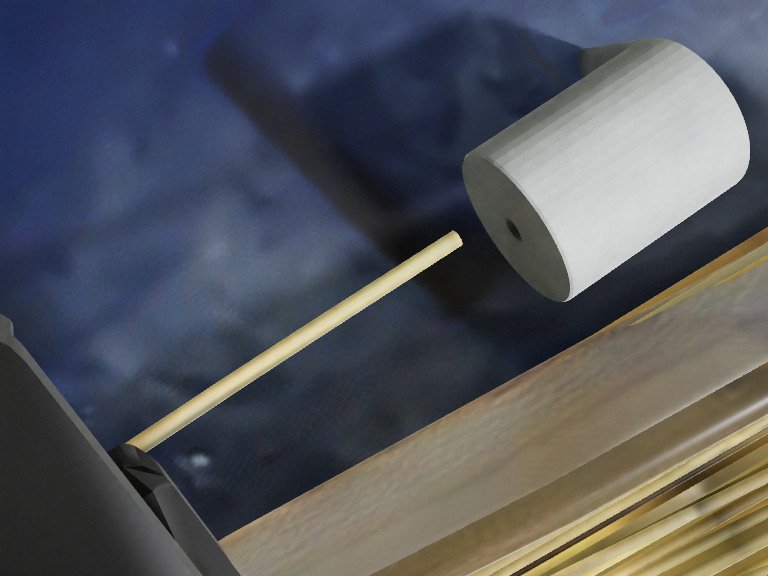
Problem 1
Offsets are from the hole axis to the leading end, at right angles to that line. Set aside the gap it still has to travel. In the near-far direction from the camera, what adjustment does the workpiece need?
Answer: Move it farther from the camera.
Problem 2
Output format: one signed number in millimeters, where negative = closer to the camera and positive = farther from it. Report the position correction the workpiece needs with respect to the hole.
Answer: 3
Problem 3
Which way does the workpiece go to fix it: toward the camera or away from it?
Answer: Away from the camera, 3 mm.
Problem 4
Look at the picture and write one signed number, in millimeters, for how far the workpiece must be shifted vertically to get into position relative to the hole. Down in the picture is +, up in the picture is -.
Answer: +6 mm
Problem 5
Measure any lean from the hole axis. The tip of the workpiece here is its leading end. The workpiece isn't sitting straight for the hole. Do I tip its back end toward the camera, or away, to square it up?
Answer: Away
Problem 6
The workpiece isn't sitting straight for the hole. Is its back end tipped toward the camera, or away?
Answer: Toward
